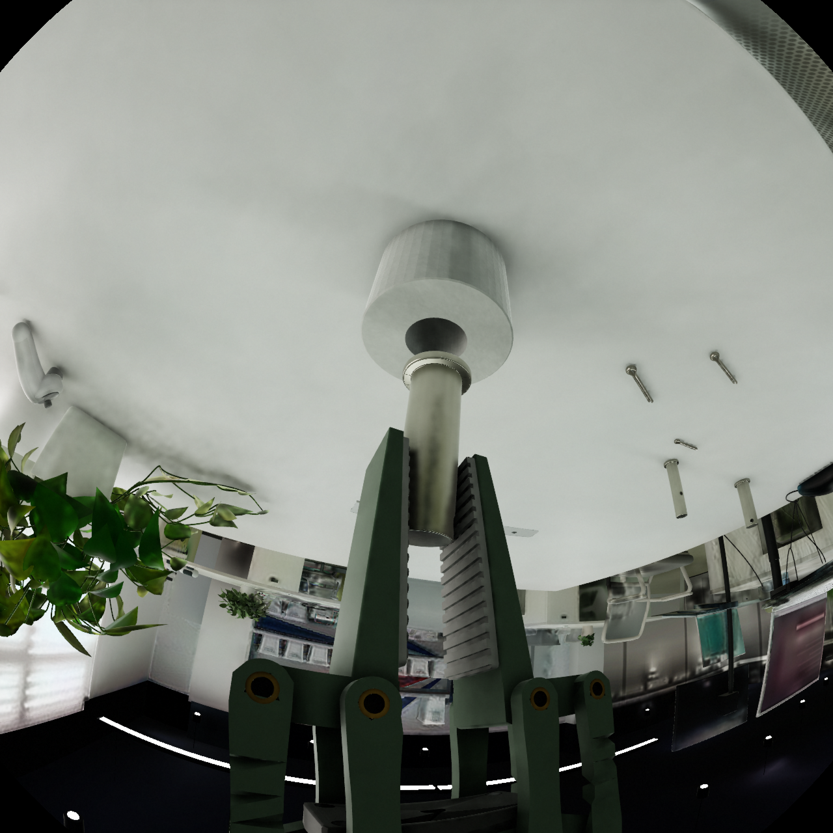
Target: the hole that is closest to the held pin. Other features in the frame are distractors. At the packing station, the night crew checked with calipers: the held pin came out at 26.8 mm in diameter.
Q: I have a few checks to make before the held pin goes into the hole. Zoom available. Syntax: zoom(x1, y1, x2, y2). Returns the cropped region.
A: zoom(220, 180, 620, 580)
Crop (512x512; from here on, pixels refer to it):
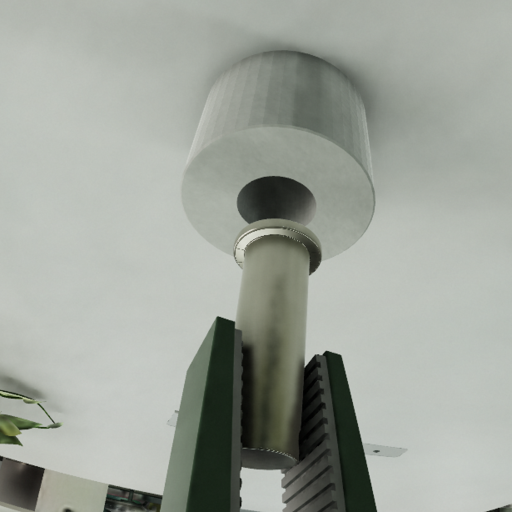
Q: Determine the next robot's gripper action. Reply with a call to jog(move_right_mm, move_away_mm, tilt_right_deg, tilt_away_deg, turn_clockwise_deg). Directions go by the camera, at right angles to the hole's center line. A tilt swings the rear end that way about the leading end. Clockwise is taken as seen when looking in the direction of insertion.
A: jog(-1.8, 11.3, 0, 0, 0)
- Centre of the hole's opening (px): (276, 206)
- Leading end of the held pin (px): (278, 248)
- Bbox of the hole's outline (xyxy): [237, 176, 316, 233]
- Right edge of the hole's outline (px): (316, 210)
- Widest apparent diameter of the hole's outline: 80 px
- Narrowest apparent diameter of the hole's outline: 57 px
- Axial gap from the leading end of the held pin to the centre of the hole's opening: 29.7 mm
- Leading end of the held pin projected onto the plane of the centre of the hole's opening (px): (283, 183)
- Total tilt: 0.1°
